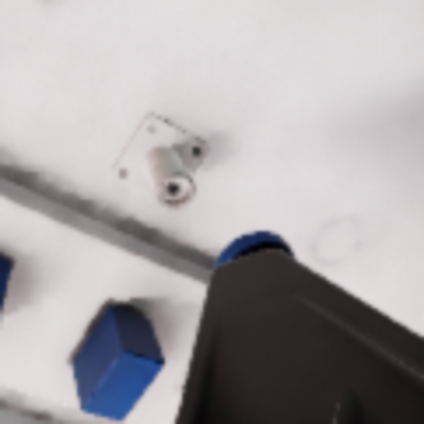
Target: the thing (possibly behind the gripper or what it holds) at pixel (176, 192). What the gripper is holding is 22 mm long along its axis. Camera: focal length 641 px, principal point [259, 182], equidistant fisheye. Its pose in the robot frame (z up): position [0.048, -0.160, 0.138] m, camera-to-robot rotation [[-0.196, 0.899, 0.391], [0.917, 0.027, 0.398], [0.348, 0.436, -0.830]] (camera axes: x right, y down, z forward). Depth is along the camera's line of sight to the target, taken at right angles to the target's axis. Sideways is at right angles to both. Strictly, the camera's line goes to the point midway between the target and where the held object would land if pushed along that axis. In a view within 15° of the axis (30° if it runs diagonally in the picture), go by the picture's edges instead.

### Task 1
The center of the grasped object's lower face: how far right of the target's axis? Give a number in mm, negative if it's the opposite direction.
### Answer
5.4
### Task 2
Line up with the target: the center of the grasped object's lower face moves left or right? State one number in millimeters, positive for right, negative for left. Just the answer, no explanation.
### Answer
-5.4
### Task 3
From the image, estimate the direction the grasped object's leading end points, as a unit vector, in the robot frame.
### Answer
[-0.06, -0.03, -1.00]
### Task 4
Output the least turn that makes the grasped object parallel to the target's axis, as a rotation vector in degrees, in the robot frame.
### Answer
[2, -4, 0]
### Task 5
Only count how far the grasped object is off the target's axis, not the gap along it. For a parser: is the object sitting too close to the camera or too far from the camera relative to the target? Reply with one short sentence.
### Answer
It is too far from the camera.
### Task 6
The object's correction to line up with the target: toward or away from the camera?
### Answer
Toward
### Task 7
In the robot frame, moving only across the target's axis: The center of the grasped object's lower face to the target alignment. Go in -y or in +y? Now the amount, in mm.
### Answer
6.0 mm -y
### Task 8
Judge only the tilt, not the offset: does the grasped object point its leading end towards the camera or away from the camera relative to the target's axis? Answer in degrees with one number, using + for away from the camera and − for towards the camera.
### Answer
-4
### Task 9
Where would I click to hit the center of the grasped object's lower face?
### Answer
[251, 263]
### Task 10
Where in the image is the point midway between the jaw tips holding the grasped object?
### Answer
[270, 281]
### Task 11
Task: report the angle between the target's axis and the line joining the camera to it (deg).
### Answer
31
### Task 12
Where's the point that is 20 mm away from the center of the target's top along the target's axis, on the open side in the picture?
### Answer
[203, 242]
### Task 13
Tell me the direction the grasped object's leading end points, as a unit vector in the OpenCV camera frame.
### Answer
[-0.36, -0.49, 0.79]
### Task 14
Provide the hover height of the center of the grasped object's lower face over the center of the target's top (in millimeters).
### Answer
28.5
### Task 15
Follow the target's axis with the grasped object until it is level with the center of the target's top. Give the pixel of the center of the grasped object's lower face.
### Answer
[205, 189]
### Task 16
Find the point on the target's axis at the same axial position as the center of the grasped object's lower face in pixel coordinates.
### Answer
[217, 268]
